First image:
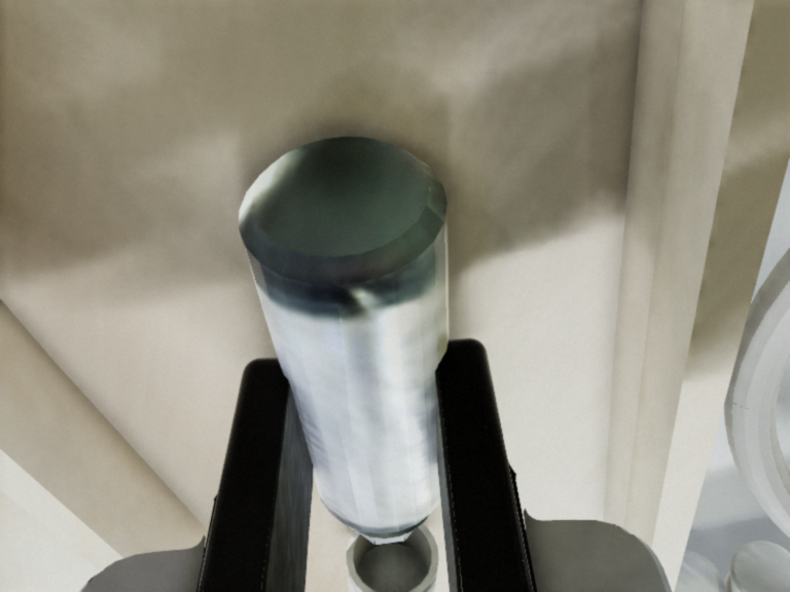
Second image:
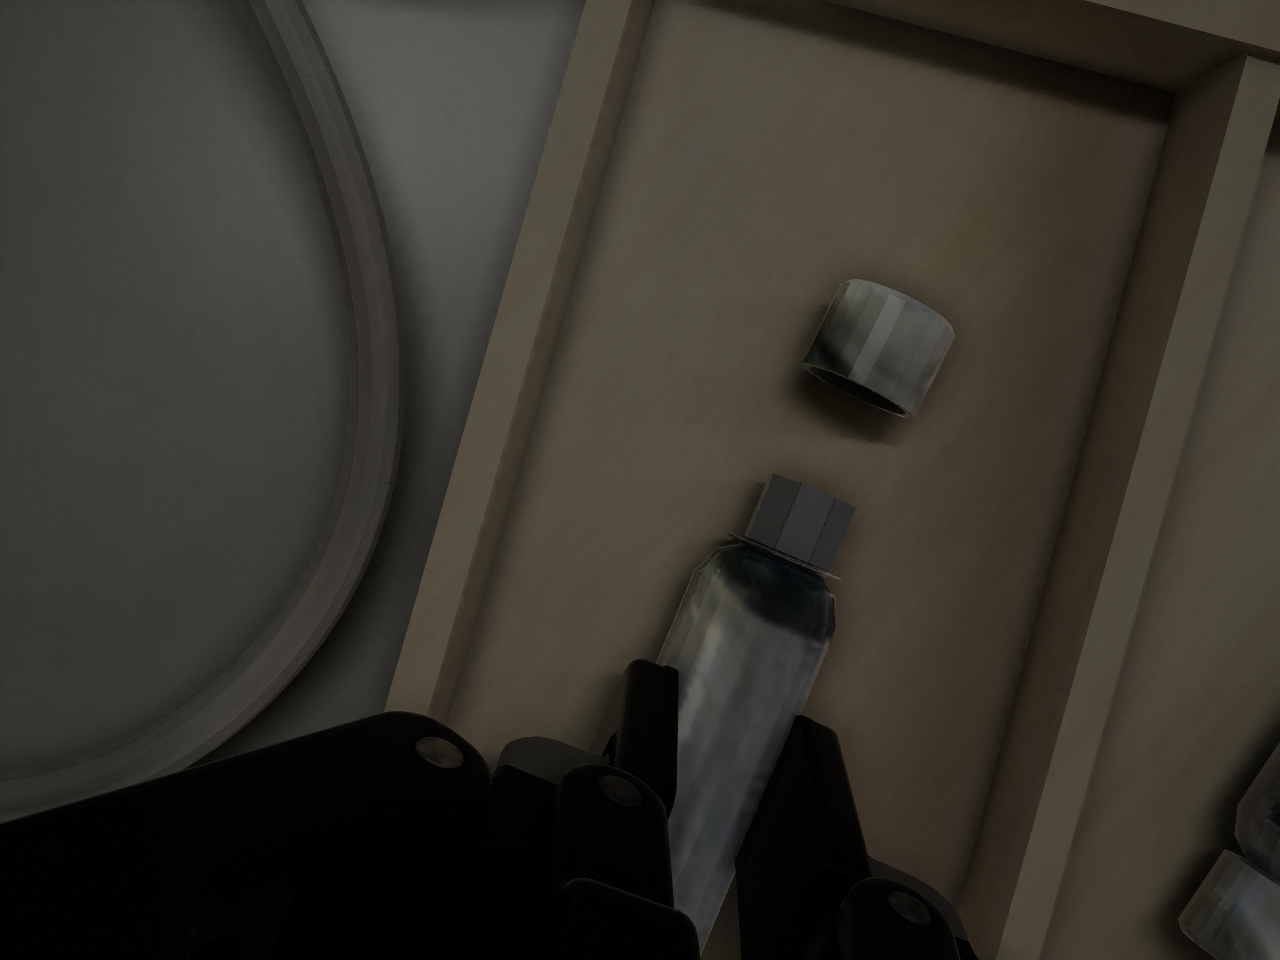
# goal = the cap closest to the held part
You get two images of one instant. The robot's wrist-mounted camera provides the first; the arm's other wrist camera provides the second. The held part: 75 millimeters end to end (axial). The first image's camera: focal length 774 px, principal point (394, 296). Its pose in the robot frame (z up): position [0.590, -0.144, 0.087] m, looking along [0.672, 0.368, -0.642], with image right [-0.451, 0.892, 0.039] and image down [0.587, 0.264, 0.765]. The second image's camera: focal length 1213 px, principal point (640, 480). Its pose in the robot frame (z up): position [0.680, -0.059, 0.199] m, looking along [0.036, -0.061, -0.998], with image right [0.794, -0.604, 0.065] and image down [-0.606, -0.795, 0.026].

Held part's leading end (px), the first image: (386, 508)
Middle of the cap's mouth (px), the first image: (392, 555)
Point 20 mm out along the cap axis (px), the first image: (393, 506)
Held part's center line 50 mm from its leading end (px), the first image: (358, 337)
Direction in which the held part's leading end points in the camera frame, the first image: [0.06, 0.65, 0.76]
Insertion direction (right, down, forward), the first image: [-0.01, 0.67, 0.75]
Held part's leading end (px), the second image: (812, 490)
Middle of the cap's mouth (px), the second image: (856, 390)
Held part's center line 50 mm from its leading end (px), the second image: (678, 814)
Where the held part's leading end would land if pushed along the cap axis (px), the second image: (860, 394)
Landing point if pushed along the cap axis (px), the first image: (386, 545)
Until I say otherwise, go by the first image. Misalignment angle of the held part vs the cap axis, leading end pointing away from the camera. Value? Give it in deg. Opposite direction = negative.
1
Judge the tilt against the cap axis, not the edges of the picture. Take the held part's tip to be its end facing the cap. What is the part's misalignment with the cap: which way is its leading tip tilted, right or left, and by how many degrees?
Right, 4 degrees
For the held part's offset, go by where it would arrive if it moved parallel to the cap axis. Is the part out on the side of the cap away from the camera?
Yes
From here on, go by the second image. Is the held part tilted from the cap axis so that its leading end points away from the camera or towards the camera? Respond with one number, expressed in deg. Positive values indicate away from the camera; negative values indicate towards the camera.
0
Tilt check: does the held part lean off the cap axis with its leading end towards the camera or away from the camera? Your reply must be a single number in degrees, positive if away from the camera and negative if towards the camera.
0
